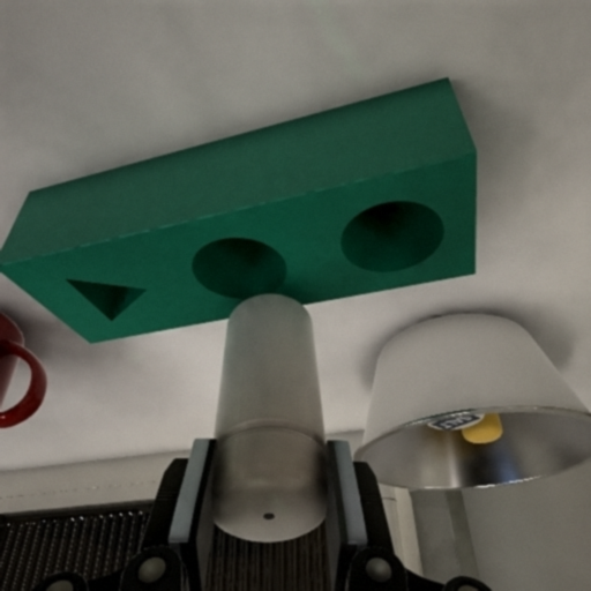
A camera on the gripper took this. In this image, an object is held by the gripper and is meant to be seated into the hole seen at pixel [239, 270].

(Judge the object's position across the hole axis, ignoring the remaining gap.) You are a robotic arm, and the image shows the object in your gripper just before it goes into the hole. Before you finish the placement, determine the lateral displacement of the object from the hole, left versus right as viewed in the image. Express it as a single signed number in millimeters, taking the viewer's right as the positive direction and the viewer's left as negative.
+14.1 mm

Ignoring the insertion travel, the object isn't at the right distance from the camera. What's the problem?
It's too far from the camera.

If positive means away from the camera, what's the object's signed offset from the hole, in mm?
+20.6 mm

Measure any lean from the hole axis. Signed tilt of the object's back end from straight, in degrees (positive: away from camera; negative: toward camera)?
-18°

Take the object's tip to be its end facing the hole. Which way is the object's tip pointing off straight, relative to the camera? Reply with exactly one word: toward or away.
away
